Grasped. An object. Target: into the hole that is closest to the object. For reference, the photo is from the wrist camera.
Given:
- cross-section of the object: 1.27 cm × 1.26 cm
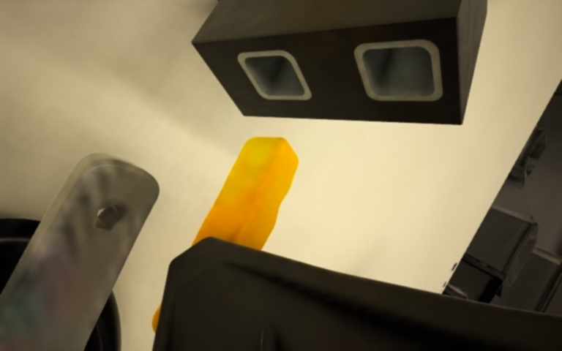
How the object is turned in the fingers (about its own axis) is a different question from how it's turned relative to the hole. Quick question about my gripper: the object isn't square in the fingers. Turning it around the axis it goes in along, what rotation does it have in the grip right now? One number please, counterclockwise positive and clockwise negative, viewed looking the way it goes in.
-9°
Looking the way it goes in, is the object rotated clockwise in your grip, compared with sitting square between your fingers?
Yes
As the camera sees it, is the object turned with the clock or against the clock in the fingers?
with
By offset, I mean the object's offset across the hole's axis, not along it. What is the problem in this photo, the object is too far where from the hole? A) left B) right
B
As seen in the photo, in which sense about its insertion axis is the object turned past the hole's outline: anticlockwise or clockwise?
anticlockwise
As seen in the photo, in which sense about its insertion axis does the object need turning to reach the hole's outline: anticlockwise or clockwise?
clockwise
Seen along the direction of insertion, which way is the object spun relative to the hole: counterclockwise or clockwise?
It's spun counterclockwise.
